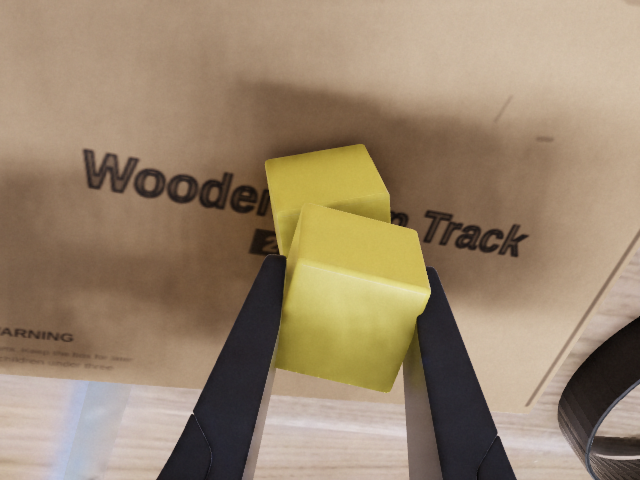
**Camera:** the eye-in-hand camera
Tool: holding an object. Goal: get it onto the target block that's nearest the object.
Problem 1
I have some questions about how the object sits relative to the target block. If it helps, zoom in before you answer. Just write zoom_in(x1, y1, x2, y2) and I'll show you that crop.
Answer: zoom_in(190, 170, 460, 440)
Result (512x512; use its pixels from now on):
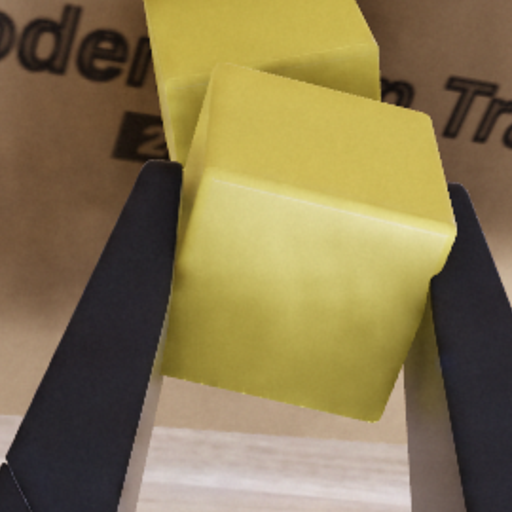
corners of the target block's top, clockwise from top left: (163, 82), (381, 44), (387, 213), (189, 251)
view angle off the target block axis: 38°
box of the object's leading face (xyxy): [162, 56, 432, 291]
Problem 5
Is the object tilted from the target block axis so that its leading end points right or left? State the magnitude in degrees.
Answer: 9° right
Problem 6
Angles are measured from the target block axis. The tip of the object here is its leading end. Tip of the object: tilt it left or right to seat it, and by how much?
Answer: Left by 9°
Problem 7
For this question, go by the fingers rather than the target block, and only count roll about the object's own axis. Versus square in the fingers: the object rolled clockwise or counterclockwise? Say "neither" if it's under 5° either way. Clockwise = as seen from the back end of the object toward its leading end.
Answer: clockwise
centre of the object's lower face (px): (293, 179)
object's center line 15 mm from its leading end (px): (295, 249)
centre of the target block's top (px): (281, 151)
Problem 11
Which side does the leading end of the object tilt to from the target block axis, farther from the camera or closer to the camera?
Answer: farther
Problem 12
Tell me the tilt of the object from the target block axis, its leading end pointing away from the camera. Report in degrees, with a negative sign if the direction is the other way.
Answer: +11
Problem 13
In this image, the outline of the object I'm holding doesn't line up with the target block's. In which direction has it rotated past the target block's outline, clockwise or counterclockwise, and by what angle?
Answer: Clockwise, 21°.
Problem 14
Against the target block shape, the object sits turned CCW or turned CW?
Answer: CW
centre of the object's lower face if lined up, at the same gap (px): (292, 182)
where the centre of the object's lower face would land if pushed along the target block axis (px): (282, 148)
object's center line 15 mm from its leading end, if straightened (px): (322, 262)
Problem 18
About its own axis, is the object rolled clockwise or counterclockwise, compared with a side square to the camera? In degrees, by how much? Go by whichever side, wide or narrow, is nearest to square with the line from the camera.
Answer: 18° clockwise
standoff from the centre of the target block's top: 6.3 mm
